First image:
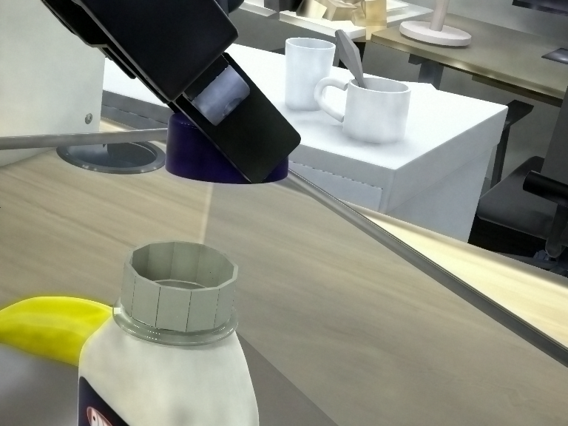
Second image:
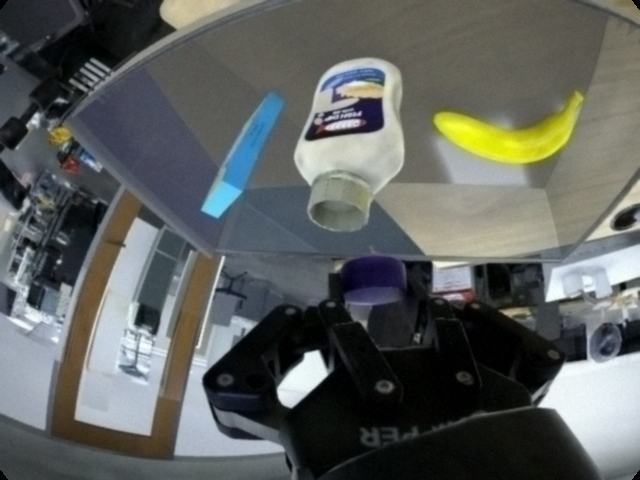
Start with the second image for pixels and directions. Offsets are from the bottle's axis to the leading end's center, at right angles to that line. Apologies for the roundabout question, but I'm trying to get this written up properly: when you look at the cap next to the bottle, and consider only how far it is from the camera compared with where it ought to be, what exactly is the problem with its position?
It's too far from the camera

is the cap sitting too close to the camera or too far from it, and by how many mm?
too far from the camera, 19.9 mm

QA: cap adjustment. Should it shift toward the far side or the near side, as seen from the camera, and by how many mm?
Near side, 19.9 mm

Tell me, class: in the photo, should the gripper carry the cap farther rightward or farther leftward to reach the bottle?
It should carry it farther leftward.

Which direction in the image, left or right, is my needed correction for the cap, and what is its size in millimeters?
Left, 24.3 mm

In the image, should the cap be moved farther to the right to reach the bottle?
No

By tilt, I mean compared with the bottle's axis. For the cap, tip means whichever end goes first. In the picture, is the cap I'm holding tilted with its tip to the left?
Yes

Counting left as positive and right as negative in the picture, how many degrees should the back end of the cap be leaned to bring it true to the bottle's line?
9°

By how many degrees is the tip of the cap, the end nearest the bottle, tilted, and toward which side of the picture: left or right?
9° to the left
